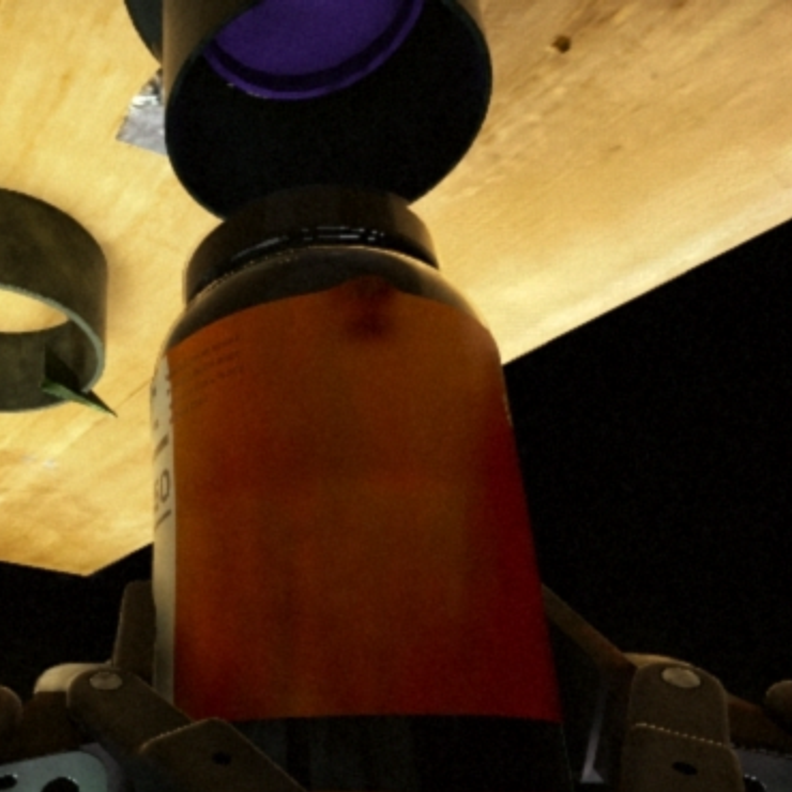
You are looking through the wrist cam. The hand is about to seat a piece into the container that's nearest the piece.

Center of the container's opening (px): (322, 129)
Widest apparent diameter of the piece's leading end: 258 px
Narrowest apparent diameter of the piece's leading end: 157 px
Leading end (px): (306, 275)

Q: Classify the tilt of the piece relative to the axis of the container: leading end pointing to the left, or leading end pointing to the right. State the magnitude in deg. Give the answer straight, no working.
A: 0°

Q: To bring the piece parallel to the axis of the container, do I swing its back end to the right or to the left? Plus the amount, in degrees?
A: 0°
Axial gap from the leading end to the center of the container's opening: 48.0 mm
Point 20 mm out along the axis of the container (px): (328, 192)

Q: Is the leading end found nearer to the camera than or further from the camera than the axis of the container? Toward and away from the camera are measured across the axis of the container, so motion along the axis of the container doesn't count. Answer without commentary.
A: Nearer

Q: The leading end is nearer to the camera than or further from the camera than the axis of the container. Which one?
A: Nearer
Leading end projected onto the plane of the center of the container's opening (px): (294, 115)
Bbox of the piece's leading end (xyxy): [181, 183, 438, 344]
